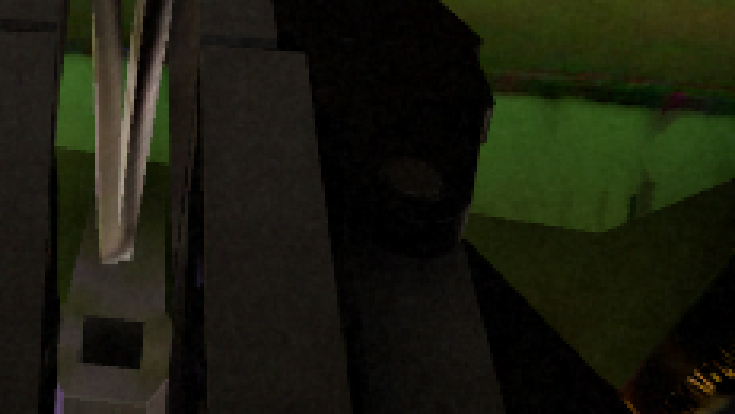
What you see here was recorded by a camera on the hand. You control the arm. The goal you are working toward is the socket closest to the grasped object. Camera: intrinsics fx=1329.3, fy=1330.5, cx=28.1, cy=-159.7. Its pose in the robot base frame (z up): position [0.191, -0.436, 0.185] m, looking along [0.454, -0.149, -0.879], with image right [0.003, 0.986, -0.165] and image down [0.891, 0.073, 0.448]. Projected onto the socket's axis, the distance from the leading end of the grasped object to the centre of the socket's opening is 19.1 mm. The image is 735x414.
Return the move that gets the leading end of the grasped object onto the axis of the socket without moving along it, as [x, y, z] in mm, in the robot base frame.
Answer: [0.0, 0.0, -1.5]
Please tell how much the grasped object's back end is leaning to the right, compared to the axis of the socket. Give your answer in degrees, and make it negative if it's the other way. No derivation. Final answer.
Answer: 1
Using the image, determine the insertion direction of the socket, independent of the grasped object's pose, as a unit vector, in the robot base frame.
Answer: [1.00, 0.00, 0.00]
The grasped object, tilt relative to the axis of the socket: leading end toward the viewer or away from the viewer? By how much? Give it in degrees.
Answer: 8° away
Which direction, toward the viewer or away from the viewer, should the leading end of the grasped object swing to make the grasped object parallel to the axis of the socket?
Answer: Toward
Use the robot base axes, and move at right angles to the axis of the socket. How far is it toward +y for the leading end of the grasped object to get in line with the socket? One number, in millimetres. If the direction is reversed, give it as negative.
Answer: 0.0
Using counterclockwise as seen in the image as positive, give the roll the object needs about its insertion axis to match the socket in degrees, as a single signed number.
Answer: -10
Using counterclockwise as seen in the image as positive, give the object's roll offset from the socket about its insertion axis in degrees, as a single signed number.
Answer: 10
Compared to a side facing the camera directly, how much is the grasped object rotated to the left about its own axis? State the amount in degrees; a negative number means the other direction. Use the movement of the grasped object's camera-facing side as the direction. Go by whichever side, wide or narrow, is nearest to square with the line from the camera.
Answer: -7
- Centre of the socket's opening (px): (111, 342)
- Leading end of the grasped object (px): (113, 244)
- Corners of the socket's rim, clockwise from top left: (83, 315), (145, 322), (140, 370), (76, 362)
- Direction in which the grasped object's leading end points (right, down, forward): [0.00, 0.82, 0.57]
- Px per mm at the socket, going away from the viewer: 5.8
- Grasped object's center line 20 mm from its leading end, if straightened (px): (118, 121)
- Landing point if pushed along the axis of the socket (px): (110, 350)
